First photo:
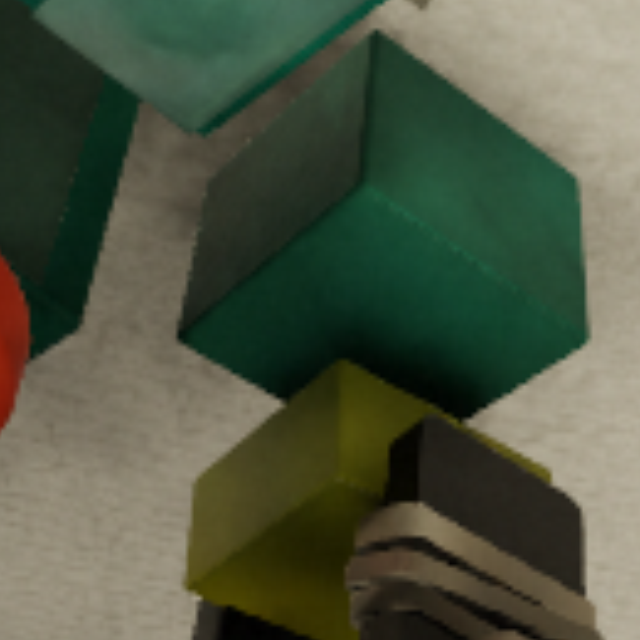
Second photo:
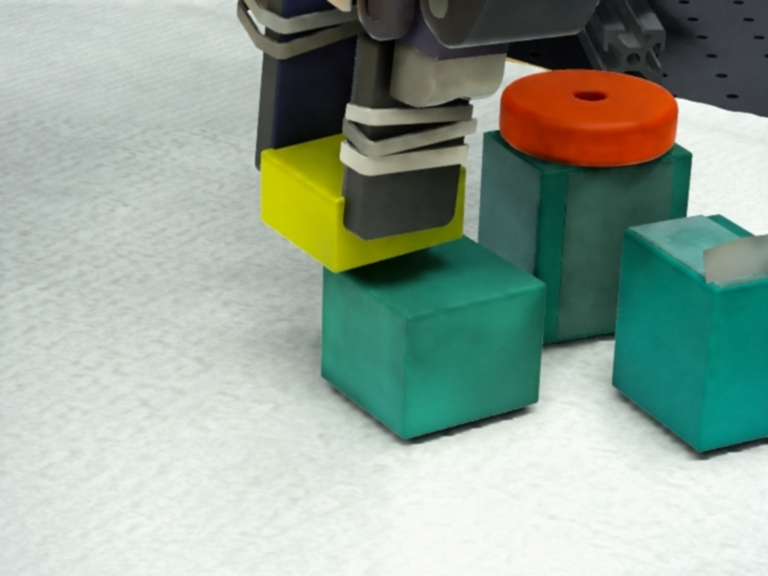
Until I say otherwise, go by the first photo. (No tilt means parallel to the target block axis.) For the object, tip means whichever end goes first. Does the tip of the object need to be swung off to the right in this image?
Yes.

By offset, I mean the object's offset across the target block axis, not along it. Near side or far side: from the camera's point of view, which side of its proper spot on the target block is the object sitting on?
Far side

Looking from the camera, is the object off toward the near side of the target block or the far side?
Far side

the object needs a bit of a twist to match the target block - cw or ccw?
cw

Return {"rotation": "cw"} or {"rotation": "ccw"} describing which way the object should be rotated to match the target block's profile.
{"rotation": "cw"}
